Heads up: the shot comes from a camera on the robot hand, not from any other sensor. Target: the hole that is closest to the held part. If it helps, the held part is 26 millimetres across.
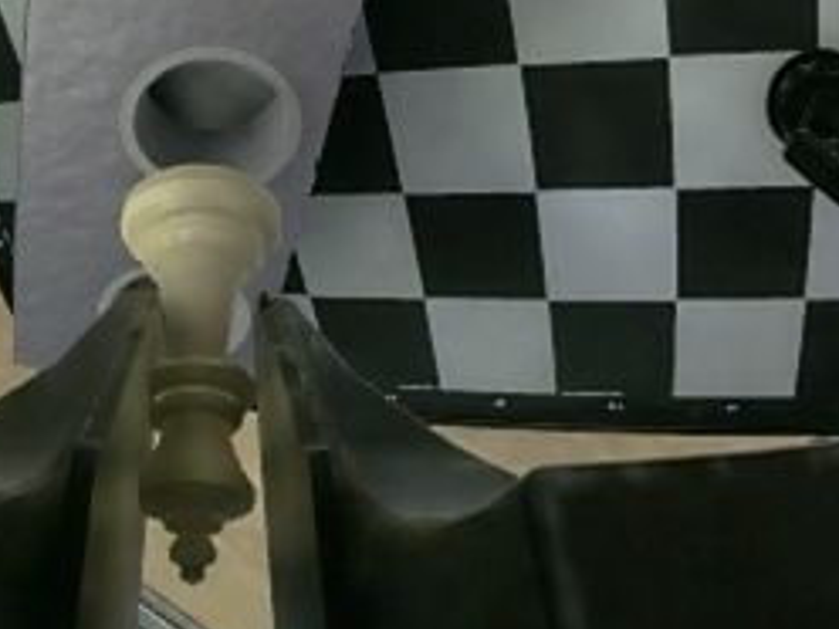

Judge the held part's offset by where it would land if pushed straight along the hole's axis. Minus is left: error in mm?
-1 mm

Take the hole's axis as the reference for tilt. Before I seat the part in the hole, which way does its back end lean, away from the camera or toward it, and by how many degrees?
Away from the camera, by 10 degrees.

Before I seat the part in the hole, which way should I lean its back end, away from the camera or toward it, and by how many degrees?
Toward the camera, by 10 degrees.
